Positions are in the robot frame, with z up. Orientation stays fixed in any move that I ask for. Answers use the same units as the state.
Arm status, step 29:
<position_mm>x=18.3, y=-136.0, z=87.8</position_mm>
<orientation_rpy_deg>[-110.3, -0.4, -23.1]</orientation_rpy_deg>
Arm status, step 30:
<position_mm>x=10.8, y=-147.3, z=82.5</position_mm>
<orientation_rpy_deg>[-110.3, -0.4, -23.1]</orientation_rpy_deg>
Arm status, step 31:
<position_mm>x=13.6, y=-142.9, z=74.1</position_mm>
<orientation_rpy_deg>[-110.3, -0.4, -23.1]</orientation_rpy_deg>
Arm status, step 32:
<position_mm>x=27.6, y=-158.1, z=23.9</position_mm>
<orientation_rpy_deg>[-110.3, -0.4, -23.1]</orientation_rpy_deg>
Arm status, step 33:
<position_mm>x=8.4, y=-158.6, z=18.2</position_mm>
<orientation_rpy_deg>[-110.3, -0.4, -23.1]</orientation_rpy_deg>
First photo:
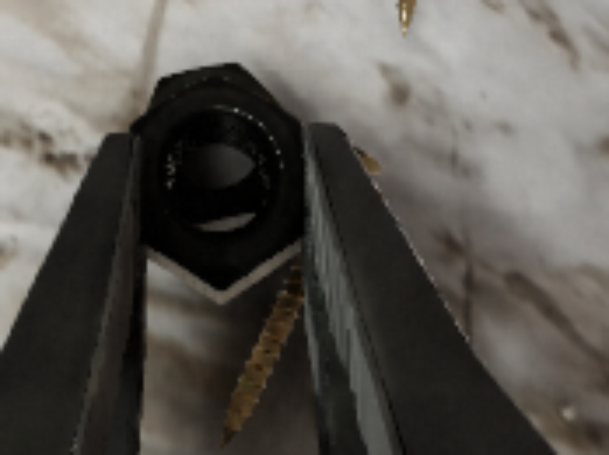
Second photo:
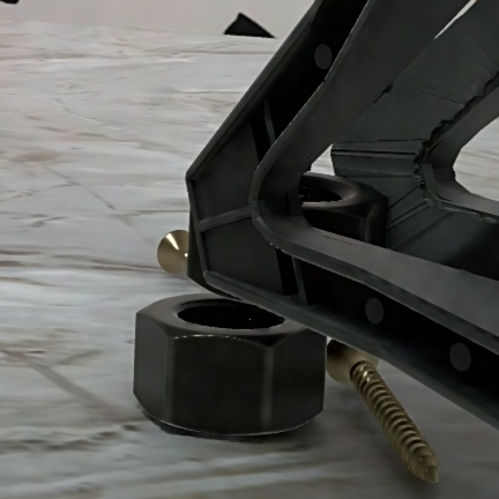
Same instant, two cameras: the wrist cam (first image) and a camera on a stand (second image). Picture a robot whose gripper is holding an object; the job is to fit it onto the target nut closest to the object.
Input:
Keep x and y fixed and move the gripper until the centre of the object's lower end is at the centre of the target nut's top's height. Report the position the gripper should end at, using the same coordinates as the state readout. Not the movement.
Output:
x=8.4, y=-158.6, z=13.0
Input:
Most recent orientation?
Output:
[-110.3, -0.4, -23.1]
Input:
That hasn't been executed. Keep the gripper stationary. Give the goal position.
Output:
x=8.4, y=-158.6, z=18.2
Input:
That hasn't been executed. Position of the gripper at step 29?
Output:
x=18.3, y=-136.0, z=87.8
